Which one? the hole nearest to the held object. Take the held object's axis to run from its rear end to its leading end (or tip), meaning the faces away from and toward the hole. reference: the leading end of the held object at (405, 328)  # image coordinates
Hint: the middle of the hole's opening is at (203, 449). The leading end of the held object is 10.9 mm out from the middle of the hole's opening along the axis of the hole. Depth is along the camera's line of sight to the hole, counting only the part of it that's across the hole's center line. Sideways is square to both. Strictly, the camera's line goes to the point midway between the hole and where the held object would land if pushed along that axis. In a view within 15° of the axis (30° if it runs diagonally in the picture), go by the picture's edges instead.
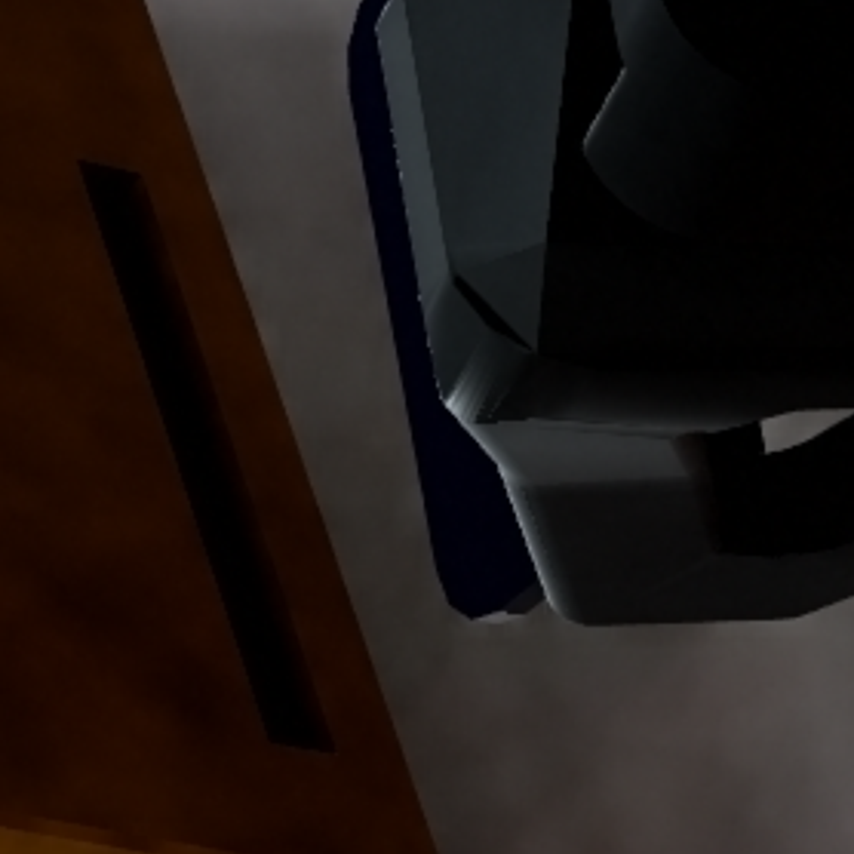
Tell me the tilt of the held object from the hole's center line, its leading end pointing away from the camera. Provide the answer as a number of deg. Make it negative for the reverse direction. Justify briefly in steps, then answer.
If it were straight, the held object would be seen about 57° from end-on
It's seen about 43° from end-on
Its rear end leans 57 - 43 = 14° toward the camera, so its leading end points away from the camera
So: 14
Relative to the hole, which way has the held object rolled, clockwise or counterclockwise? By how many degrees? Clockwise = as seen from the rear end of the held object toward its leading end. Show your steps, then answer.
Across its leading end, its midline runs from (352, 42) to (459, 624)
Matched to the hole, that would run from (358, 43) to (452, 623)
So it's rolled about 1° counterclockwise
So: counterclockwise, 1°
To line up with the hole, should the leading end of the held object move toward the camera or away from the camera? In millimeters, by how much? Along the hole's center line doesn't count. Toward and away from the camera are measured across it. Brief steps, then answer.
Leading end at (405, 328), hole at (203, 449)
Gap along the axis ≈ 10.9 mm
Pushed straight in, it lands at (302, 448)
Its miss has a component of 64.0 px away from the camera
Scale that way ≈ 9.89 px/mm
Offset = 64.0 / 9.89 = 6.5 mm
So: toward, 6.5 mm
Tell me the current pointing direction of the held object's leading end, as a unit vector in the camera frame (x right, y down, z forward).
[-0.44, 0.44, 0.78]
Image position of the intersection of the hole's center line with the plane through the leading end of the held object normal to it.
(306, 327)
